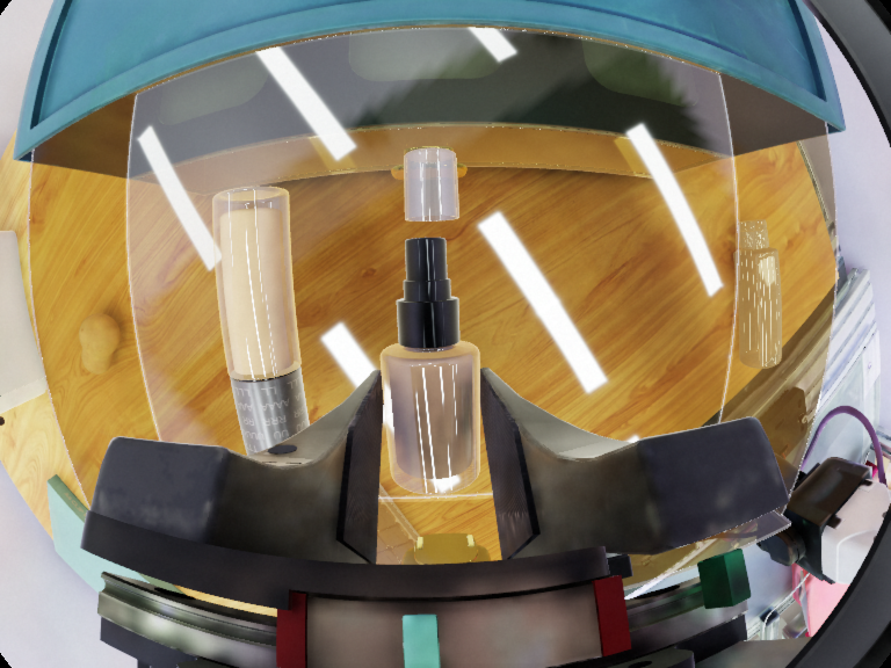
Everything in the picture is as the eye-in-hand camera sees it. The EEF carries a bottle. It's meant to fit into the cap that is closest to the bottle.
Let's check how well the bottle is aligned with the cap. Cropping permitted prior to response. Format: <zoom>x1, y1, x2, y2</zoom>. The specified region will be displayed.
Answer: <zoom>310, 140, 540, 370</zoom>
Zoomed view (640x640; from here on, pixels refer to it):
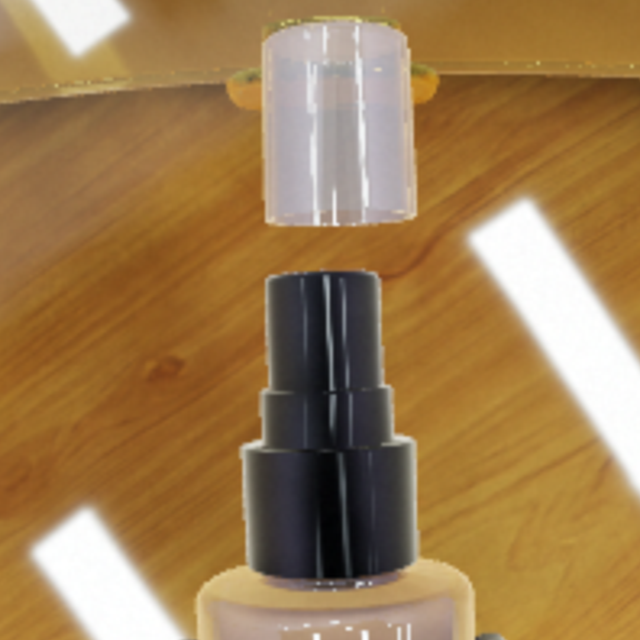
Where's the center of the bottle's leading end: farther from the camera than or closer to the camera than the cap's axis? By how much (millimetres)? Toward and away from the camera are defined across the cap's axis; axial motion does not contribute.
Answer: Unclear from this view: probably between 5.0 mm closer and 12.0 mm farther. I'd look again from closer, or from another side.
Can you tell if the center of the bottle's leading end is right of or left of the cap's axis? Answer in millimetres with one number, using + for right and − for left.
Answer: -2.7
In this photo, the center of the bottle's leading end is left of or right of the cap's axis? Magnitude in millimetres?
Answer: left, 2.7 mm
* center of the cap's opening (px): (341, 218)
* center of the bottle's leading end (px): (321, 274)
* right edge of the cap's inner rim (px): (410, 216)
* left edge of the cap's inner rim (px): (271, 221)
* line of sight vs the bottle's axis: 86°
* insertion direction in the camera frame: [-0.03, -0.98, -0.20]
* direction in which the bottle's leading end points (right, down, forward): [-0.03, -0.98, -0.18]
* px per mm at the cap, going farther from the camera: 0.8
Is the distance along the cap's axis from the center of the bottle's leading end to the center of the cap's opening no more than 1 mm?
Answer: no
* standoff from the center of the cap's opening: 7.2 mm
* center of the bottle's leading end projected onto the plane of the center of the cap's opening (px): (319, 219)
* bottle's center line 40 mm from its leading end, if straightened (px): (334, 578)
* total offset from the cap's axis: 2.7 mm
